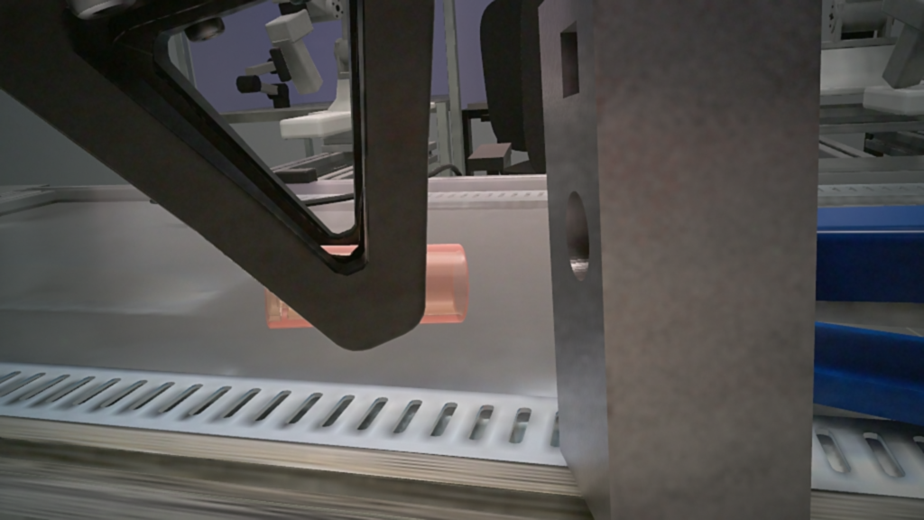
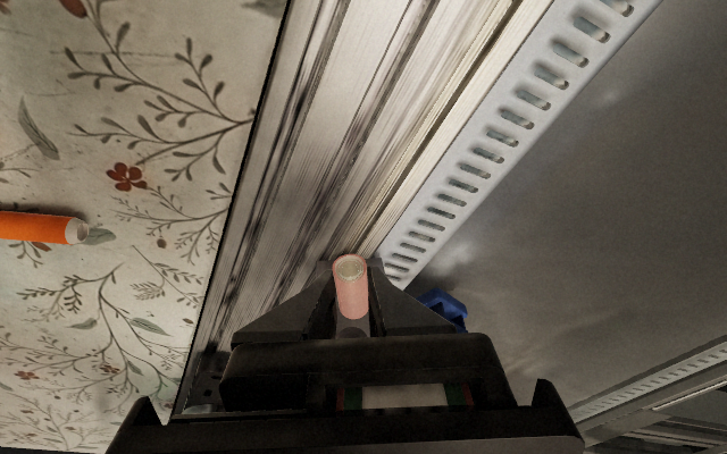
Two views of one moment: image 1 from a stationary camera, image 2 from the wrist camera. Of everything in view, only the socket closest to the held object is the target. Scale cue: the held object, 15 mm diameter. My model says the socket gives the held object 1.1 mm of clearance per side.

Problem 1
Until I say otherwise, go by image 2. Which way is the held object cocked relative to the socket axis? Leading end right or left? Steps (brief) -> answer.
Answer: Leading end at [354, 305]
30 mm back along its center line: [350, 273]
If it were straight, that would be at [359, 267]
The difference has a component of 7.9 px left
At about 2.27 px/mm, that's 7.9 / 2.27 = 3.5 mm
Its back end leans asin(3.5 / 30) = 7° that way, so its leading end points right
Answer: Right
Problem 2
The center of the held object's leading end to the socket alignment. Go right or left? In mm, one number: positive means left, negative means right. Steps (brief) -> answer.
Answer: Leading end at [354, 305], socket at [352, 341]
Gap along the axis ≈ 22.9 mm
Pushed straight in, it lands at [351, 329]
Its miss has a component of 2.9 px left
Scale that way ≈ 1.87 px/mm
Offset = 2.9 / 1.87 = 1.6 mm
Answer: -1.6
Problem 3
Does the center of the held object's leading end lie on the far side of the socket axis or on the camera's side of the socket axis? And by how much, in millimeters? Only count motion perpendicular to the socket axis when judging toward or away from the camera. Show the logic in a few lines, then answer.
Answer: Image 2: leading end at [354, 305], socket at [352, 341]
Image 1: leading end at [460, 283], socket at [576, 236]
Let g be the gap along the axis, d the offset away from image 2's camera, and s the offset to the right in image 2
s ≈ -1.6 mm
In image 2 it looks 17.1 mm out along the axis: 0.48 g + 0.88 d + 0.01 s = 17.1
In image 1 it looks 22.5 mm out along the axis: 0.97 g + 0.09 d + 0.22 s = 22.5
Solving: g = 22.9 mm, d = 7.0 mm
Answer: 7.0 mm to the far side
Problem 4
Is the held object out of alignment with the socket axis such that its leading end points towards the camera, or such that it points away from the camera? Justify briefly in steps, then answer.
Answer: If it were straight, the held object would be seen about 34° from end-on
It's seen about 27° from end-on
Its back end leans 34 - 27 = 7° towards the camera, so its leading end points away from the camera
Answer: Away
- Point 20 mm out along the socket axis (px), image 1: [472, 244]
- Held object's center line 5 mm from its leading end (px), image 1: [434, 283]
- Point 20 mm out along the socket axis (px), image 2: [355, 321]
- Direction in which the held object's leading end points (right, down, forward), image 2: [0.04, 0.63, 0.78]
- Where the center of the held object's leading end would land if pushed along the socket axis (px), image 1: [578, 272]
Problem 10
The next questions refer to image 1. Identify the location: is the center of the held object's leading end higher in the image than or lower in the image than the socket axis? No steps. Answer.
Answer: Lower
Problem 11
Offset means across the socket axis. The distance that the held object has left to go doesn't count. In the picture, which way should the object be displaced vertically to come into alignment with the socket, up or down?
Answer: Up
